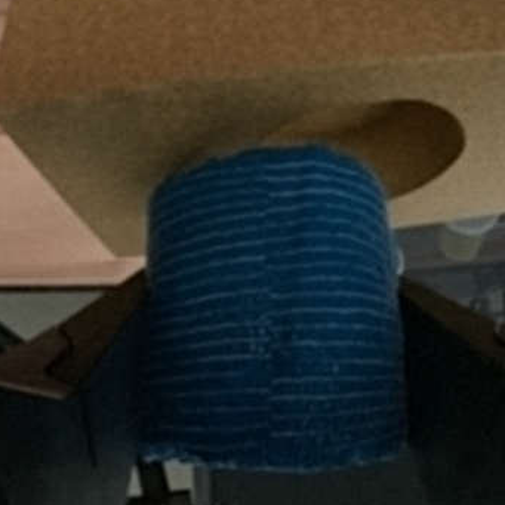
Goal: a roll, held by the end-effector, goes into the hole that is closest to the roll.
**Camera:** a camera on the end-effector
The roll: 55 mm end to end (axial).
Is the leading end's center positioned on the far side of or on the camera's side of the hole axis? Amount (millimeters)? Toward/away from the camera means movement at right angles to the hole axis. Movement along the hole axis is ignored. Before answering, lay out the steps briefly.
Leading end at [265, 194], hole at [355, 165]
Gap along the axis ≈ 6.0 mm
Pushed straight in, it lands at [262, 169]
Its miss has a component of 11.2 px towards the camera
Scale that way ≈ 2.06 px/mm
Offset = 11.2 / 2.06 = 5.4 mm
Final answer: Camera's side, 5.4 mm

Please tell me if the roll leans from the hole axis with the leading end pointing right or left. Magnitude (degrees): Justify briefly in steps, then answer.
Leading end at [265, 194]
50 mm back along its center line: [271, 440]
If it were straight, that would be at [292, 439]
The difference has a component of 20.7 px left
At about 5.39 px/mm, that's 20.7 / 5.39 = 3.8 mm
Its tail end leans asin(3.8 / 50) = 4° that way, so its leading end points right
Final answer: Right, 4 degrees

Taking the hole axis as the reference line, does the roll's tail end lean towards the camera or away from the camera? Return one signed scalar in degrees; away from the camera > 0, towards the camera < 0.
-1

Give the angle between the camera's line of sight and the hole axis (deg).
64 degrees

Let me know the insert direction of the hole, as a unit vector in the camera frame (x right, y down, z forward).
[-0.08, -0.90, 0.43]
